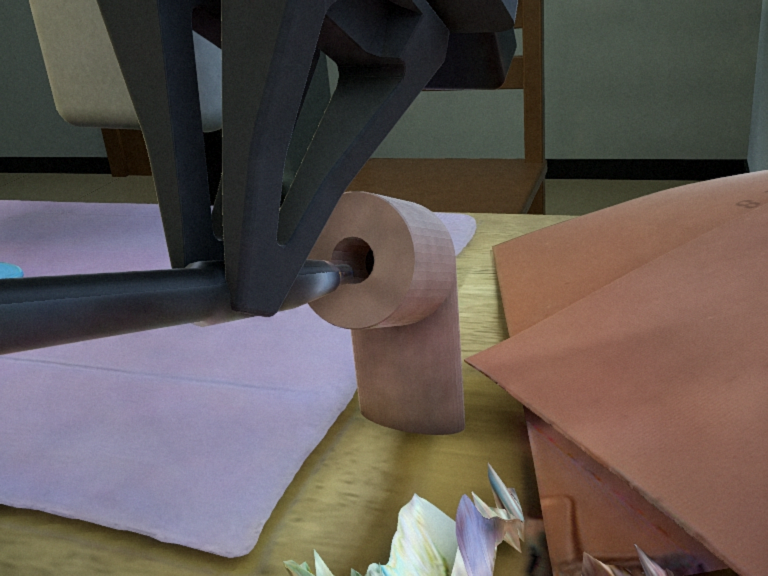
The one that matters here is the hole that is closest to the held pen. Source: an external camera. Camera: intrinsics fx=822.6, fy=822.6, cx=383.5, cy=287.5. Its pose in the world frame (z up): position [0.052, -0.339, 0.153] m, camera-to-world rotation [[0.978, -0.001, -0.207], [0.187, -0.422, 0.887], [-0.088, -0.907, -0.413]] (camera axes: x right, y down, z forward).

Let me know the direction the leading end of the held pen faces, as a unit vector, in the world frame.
[0.20, 0.91, -0.35]
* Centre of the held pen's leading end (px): [344, 274]

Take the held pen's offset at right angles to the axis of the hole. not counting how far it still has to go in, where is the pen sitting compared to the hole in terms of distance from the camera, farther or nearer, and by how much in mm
farther, 1 mm

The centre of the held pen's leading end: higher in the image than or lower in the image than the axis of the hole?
Lower
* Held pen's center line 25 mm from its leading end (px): [298, 279]
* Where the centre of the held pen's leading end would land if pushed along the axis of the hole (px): [349, 274]

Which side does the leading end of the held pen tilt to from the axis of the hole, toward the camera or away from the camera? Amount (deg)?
3° away

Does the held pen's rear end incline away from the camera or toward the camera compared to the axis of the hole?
Toward

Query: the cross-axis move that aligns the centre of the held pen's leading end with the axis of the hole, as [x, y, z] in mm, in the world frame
[1.1, 1.4, 3.5]
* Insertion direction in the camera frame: [0.44, 0.00, 0.90]
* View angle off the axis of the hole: 28°
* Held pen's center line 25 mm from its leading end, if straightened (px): [294, 272]
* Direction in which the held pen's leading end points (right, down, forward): [0.40, -0.07, 0.91]

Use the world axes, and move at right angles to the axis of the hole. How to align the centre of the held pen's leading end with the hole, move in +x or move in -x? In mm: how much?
1 mm +x

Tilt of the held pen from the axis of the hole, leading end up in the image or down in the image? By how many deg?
4° up

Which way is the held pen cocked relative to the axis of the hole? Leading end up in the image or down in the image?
Up
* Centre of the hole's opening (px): [352, 260]
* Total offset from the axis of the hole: 4 mm
